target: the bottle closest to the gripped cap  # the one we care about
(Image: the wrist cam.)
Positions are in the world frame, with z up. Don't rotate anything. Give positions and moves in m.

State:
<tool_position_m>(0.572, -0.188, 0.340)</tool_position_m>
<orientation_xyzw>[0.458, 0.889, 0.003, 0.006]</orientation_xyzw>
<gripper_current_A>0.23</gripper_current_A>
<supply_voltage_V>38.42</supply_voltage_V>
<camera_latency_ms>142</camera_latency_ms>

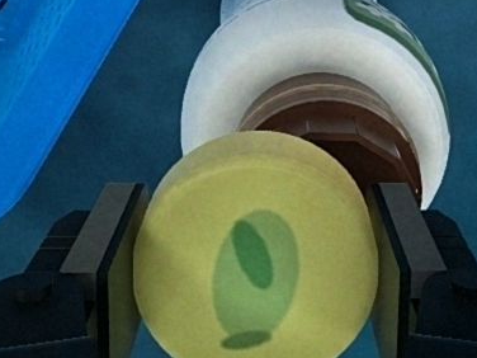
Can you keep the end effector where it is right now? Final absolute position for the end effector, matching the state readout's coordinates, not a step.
(0.572, -0.188, 0.340)

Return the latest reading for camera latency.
142 ms
